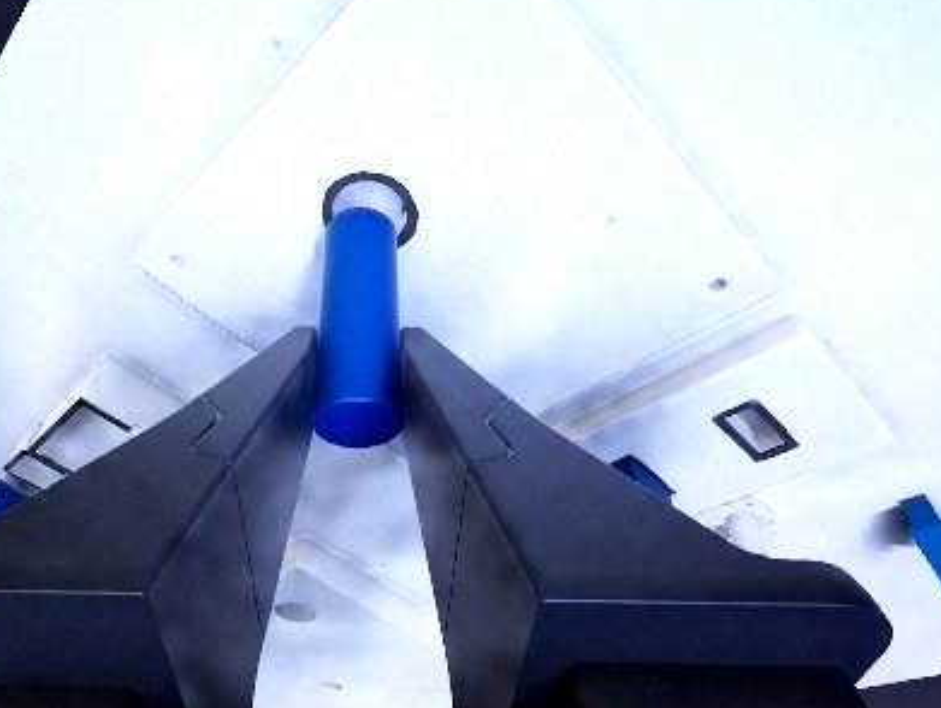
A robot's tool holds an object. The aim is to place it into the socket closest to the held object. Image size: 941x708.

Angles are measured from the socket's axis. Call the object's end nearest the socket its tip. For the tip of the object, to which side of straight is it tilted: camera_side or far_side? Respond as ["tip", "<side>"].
["tip", "camera_side"]
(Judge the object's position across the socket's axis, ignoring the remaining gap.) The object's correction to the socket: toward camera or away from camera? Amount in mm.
Toward camera, 2.2 mm.
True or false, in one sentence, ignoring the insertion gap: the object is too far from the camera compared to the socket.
True, it is too far from the camera.
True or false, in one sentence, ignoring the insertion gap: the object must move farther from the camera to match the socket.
False, it must not move farther from the camera.
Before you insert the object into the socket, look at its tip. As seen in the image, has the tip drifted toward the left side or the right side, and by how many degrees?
The left side, 8 degrees
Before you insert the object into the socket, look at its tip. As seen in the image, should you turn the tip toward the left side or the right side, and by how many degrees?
The right side, 8 degrees
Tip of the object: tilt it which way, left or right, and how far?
8° to the right
